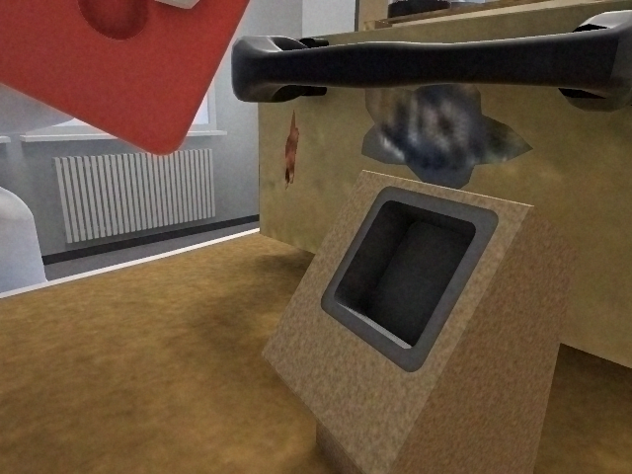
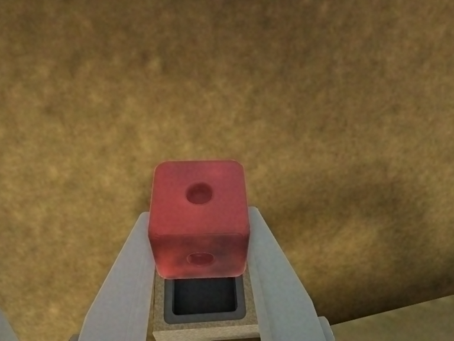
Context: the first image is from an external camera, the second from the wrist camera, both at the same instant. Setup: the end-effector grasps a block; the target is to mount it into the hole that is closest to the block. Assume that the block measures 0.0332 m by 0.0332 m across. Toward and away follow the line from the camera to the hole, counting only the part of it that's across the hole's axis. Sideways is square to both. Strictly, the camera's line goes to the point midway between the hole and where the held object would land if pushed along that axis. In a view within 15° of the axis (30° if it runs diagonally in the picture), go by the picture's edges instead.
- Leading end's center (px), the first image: (192, 73)
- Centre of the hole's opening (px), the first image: (396, 266)
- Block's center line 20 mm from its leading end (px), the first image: (80, 4)
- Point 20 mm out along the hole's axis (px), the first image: (351, 237)
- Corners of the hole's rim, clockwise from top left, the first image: (385, 198), (480, 224), (411, 353), (330, 298)
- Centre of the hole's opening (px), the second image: (203, 280)
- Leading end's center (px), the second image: (202, 242)
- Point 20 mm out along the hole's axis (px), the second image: (203, 267)
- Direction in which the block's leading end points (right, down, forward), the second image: [-0.02, 0.66, 0.75]
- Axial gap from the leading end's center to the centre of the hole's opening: 73.6 mm
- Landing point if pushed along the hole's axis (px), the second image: (203, 298)
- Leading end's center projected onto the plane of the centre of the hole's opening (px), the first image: (415, 234)

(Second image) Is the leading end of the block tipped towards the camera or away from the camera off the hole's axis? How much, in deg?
Towards, 5 degrees

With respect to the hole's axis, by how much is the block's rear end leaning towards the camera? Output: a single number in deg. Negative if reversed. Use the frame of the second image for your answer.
-5

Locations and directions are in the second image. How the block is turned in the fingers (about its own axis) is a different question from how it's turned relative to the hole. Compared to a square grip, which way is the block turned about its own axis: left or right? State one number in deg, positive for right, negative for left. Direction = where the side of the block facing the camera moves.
-2

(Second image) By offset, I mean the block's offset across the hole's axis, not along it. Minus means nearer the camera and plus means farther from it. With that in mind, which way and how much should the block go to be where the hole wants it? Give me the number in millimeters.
+10.4 mm

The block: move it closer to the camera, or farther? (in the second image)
Farther

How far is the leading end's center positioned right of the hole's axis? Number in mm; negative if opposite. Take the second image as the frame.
-0.4

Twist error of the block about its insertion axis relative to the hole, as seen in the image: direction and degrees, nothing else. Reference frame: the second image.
clockwise 2°

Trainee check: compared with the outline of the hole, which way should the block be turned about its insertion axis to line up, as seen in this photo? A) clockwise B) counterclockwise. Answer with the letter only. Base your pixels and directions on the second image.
B
